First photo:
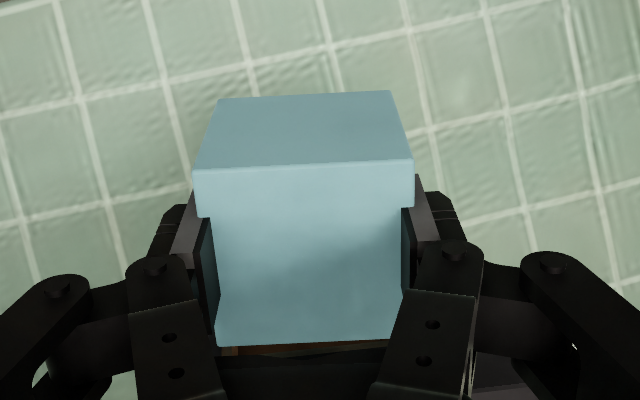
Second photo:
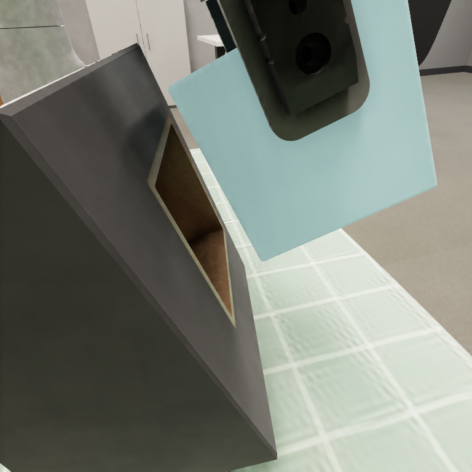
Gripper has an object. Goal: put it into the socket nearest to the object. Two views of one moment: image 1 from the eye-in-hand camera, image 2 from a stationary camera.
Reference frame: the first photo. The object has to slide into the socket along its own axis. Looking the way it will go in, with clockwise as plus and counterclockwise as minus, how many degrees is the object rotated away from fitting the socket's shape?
+7°
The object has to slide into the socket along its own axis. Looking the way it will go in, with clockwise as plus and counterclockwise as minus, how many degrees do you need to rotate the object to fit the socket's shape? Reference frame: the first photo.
-7°
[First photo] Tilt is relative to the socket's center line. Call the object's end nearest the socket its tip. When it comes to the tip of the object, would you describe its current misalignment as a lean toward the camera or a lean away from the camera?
Away
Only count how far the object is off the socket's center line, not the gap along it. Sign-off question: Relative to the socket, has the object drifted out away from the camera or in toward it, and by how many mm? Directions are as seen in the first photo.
In toward the camera, 16 mm
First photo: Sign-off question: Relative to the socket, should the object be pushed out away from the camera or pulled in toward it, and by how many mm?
Out away from the camera, 16 mm
